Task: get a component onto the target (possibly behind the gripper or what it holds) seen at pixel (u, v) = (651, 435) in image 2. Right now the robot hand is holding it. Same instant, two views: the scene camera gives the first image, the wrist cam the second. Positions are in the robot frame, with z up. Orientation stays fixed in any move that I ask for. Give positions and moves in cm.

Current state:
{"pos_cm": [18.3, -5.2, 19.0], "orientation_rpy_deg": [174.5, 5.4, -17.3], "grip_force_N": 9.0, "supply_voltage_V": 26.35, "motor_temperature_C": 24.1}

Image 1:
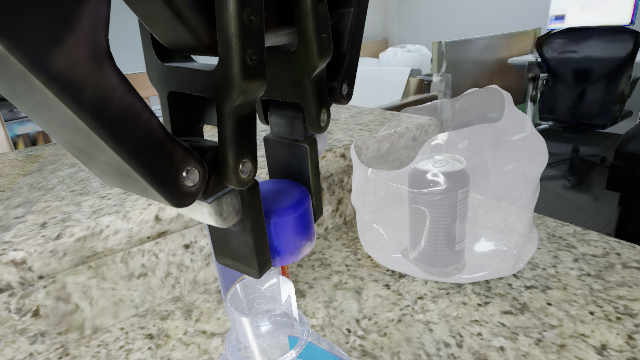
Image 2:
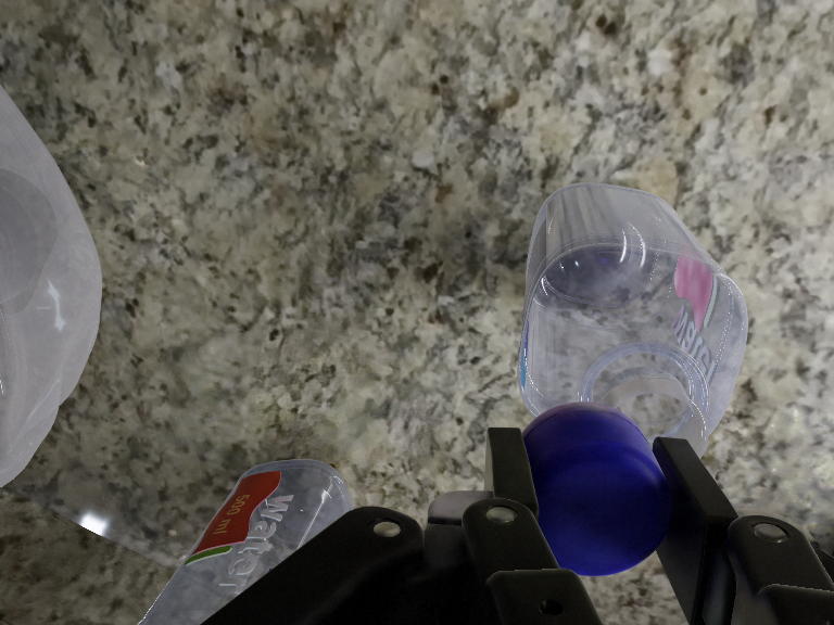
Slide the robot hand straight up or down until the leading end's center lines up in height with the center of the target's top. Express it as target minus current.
[0.0, 0.0, -1.2]
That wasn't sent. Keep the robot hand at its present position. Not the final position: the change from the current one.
[0.0, 0.0, 0.0]
